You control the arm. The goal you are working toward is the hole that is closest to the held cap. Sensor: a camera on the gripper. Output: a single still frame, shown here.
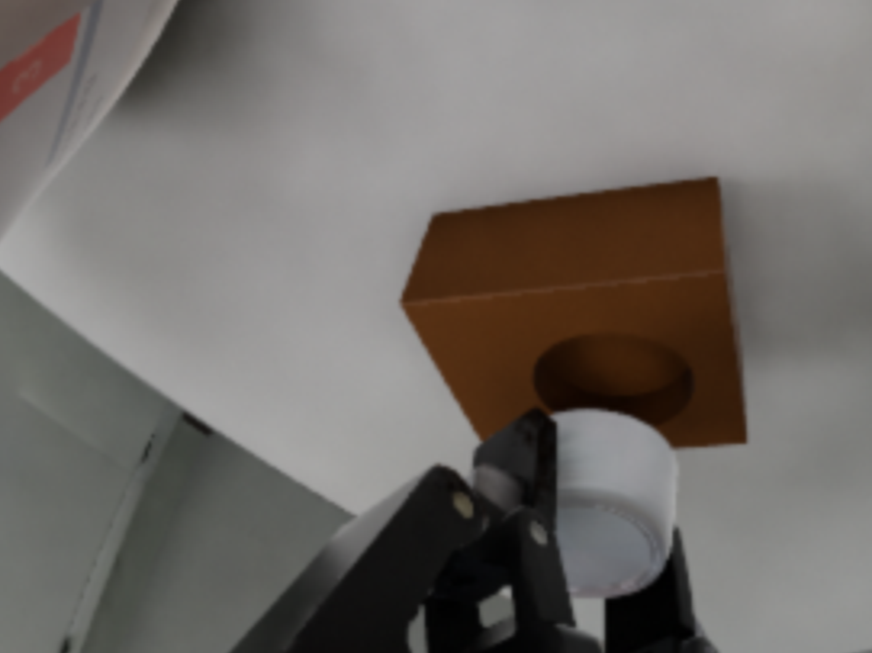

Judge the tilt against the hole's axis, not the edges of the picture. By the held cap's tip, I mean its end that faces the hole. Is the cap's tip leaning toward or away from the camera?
It's leaning away from the camera.
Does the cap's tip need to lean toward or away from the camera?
It needs to lean toward the camera.
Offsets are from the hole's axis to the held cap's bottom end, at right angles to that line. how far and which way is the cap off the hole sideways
4 mm left
